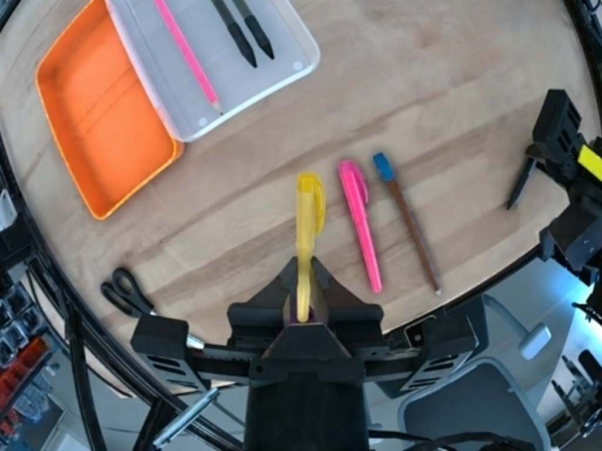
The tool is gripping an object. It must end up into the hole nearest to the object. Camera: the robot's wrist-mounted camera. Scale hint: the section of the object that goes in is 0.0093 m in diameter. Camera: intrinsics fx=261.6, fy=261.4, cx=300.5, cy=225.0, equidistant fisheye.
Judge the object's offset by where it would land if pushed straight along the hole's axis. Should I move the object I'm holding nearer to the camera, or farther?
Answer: I should move it farther.
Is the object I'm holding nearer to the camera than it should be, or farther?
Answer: It's nearer than it should be.
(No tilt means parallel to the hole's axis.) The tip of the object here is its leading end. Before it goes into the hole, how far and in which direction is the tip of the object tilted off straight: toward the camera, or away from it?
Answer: 12° away from the camera
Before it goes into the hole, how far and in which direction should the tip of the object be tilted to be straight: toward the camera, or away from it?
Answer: 12° toward the camera
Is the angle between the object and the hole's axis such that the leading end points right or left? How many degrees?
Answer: 1° right
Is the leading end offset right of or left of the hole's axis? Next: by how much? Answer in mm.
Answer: 2.4 mm left
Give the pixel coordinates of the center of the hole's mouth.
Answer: (305, 315)
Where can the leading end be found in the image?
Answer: (302, 318)
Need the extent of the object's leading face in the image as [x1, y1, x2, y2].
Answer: [297, 314, 307, 322]
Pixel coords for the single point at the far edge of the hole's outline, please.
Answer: (305, 311)
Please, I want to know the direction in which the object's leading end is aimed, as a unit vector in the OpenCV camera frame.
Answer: [-0.02, 0.84, 0.54]
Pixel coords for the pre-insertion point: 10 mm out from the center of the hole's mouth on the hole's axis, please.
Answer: (306, 307)
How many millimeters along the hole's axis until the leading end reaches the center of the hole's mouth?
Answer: 1.4 mm
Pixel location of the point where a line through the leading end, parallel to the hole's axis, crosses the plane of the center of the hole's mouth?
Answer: (302, 319)
